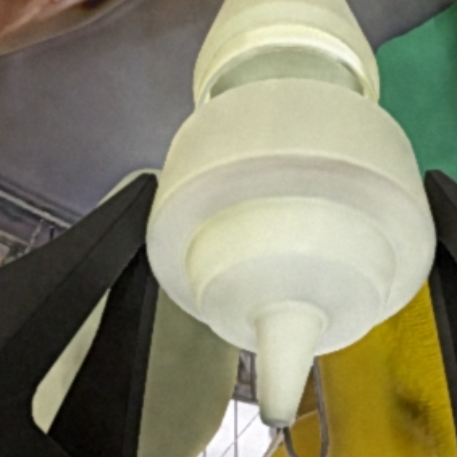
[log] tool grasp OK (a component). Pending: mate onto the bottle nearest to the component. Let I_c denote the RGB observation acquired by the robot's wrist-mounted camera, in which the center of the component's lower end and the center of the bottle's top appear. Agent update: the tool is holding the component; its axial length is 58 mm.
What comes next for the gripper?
Tilt the component's tail end 7° closer to the camera, pivoting on its leading end. Then slide it straight on.
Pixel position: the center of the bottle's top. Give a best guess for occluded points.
(287, 131)
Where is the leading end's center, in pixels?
(291, 186)
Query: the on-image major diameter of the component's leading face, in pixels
249 px
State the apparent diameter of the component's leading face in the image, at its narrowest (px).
190 px
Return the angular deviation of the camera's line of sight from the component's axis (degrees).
40°
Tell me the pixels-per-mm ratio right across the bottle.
3.8
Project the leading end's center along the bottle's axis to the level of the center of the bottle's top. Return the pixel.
(289, 131)
